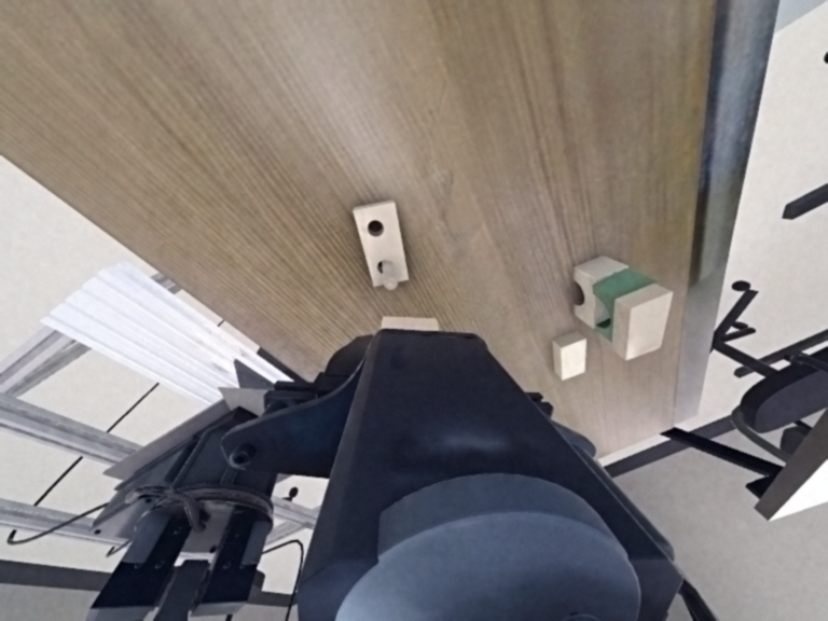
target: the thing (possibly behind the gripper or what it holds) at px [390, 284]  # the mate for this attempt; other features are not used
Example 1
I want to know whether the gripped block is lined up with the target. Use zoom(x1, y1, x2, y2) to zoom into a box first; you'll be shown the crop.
zoom(350, 270, 470, 390)
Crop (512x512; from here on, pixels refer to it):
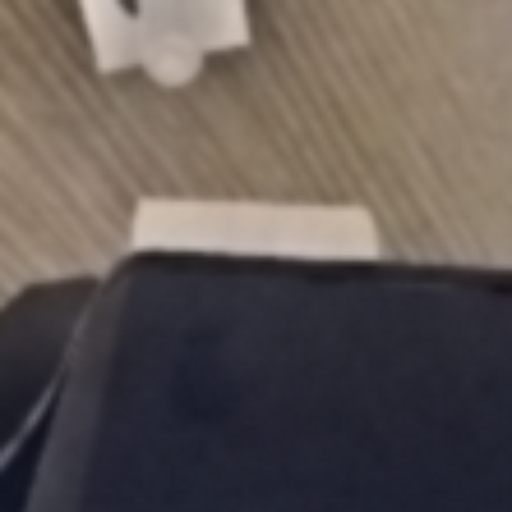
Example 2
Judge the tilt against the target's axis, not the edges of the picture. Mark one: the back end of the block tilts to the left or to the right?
left
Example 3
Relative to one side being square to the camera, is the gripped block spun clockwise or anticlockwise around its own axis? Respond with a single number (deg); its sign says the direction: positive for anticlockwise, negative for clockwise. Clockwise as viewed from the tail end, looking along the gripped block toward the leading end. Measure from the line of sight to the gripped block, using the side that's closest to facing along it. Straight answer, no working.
-4.3
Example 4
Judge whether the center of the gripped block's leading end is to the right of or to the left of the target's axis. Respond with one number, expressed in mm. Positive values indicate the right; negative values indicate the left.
4.7
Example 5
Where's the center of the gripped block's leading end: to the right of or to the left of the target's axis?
Right
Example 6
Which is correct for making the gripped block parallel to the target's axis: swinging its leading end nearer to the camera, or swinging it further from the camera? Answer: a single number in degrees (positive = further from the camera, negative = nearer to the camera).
-4.3
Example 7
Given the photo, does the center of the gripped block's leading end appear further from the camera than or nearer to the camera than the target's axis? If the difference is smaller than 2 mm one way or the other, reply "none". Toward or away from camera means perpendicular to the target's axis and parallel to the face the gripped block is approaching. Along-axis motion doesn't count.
Further
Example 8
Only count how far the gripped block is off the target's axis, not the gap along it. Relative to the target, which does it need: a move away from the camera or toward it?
toward
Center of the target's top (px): (173, 62)
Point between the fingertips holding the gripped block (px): (249, 367)
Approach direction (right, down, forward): [-0.15, -0.51, 0.85]
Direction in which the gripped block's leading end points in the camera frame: [-0.04, -0.47, 0.88]
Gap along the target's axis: 38.4 mm
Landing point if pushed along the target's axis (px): (219, 152)
